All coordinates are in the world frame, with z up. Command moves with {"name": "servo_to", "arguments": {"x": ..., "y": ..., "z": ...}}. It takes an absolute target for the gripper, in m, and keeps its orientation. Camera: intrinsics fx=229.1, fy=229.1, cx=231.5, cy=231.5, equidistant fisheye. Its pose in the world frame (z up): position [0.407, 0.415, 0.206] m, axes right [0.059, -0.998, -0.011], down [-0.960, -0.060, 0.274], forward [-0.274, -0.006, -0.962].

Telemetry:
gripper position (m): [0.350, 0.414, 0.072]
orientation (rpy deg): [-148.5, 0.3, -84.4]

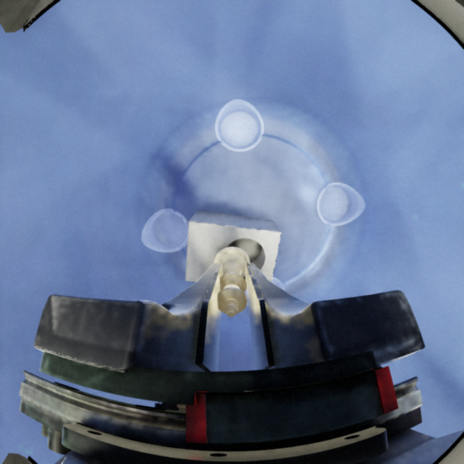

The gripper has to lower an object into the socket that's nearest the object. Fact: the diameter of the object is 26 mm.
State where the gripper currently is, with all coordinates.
[0.350, 0.414, 0.072]

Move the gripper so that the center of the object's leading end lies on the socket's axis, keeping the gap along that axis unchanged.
{"name": "servo_to", "arguments": {"x": 0.353, "y": 0.405, "z": 0.072}}

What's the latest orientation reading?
[-148.5, 0.3, -84.4]

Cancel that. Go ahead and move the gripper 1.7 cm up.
{"name": "servo_to", "arguments": {"x": 0.350, "y": 0.414, "z": 0.089}}
